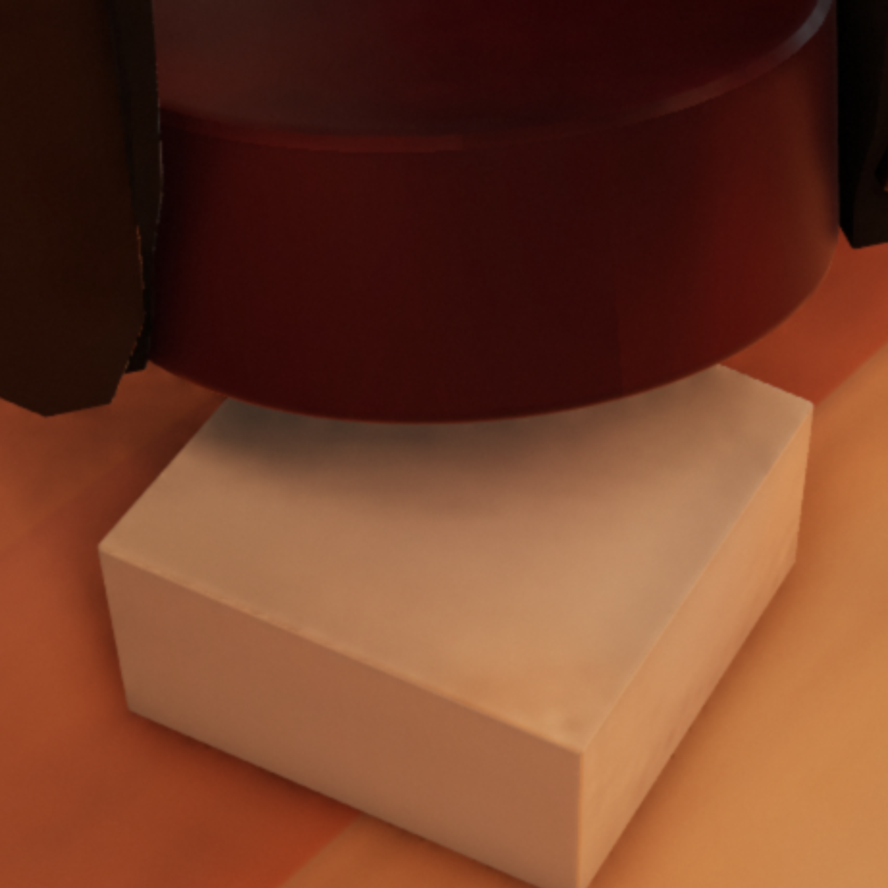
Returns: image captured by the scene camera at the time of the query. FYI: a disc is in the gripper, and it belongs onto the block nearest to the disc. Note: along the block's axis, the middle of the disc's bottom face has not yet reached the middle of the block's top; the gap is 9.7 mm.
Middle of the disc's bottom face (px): [476, 254]
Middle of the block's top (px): [473, 470]
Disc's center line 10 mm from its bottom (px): [455, 84]
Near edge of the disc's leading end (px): [468, 434]
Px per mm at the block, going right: 18.1
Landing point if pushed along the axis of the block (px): [478, 374]
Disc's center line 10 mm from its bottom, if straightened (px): [473, 116]
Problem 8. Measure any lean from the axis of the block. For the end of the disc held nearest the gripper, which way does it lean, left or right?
left
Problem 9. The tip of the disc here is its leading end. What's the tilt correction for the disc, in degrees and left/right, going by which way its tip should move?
5° left
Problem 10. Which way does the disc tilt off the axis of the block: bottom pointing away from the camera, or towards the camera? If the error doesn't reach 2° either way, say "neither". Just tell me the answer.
Towards
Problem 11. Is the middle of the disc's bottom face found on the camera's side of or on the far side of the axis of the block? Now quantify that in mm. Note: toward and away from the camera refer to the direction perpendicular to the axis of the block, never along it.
Far side, 7.4 mm
